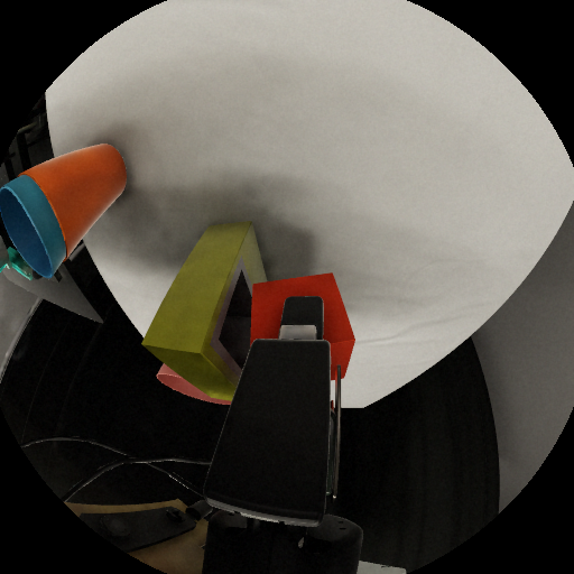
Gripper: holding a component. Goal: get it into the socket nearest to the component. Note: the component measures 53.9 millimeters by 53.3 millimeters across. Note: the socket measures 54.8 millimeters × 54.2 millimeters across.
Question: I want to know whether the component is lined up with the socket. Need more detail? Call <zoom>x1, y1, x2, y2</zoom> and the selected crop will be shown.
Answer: <zoom>190, 240, 390, 440</zoom>
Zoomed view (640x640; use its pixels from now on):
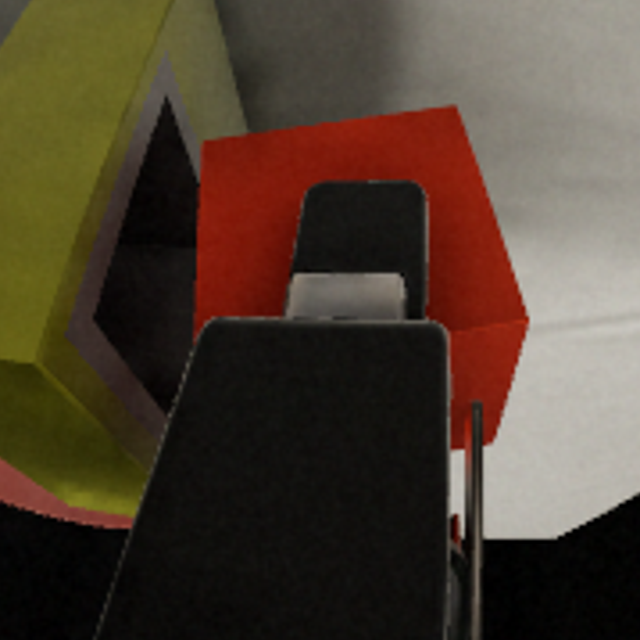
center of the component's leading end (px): [227, 317]
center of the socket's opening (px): [173, 274]
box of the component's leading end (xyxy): [193, 139, 255, 478]
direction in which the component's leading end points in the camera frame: [-0.99, 0.14, 0.02]
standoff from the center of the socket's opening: 12 mm
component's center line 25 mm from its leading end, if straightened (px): [345, 320]
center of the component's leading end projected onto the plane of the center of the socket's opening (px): [176, 315]

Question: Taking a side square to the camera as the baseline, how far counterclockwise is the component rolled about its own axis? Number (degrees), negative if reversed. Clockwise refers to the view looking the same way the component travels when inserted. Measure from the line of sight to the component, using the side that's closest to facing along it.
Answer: -33

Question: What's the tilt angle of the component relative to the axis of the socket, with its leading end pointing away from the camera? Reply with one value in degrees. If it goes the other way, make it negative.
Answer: -6

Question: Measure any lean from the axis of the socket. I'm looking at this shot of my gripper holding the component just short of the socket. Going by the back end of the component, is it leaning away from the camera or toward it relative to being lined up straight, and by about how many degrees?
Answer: Away from the camera, 6°

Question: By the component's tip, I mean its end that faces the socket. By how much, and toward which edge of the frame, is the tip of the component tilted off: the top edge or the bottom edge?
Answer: 8° toward the bottom edge

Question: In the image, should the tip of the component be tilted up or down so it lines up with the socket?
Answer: up
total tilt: 10 degrees
